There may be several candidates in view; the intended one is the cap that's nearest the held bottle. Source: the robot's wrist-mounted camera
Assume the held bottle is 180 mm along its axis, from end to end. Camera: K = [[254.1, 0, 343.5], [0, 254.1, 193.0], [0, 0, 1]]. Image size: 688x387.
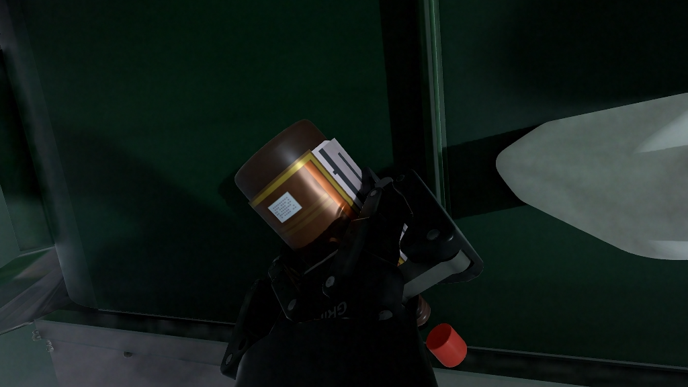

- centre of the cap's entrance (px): x=438, y=335
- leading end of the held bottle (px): x=419, y=314
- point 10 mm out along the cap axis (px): x=430, y=326
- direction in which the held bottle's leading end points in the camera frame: [0.64, 0.74, 0.19]
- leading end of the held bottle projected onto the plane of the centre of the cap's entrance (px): x=442, y=340
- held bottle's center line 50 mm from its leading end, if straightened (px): x=378, y=269
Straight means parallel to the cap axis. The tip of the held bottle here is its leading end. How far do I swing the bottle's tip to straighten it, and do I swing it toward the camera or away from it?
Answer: 14°, toward the camera
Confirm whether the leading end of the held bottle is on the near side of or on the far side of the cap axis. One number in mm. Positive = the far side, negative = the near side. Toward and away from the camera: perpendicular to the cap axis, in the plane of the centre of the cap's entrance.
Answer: -8.8
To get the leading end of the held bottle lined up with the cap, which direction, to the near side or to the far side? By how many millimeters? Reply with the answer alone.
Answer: far side, 8.8 mm
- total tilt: 14 degrees
